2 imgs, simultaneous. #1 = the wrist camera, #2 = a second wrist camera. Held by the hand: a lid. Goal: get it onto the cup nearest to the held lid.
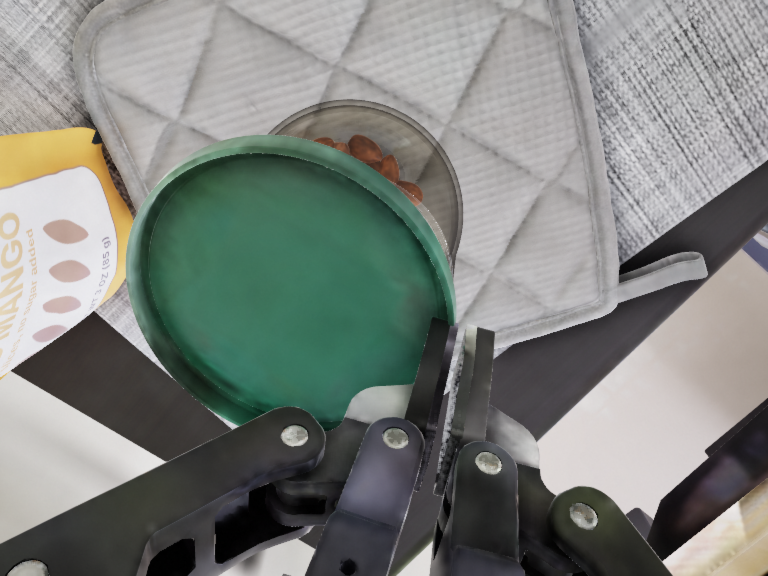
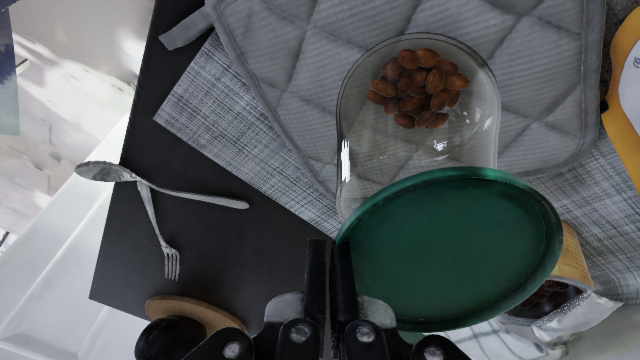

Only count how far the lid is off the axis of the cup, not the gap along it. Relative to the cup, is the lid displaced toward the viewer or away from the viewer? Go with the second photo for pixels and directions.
Away from the viewer

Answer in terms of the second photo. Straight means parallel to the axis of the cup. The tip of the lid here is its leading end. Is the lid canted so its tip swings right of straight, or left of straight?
Left

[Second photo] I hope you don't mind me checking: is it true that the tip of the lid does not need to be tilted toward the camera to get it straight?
No

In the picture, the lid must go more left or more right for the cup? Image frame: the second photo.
More left
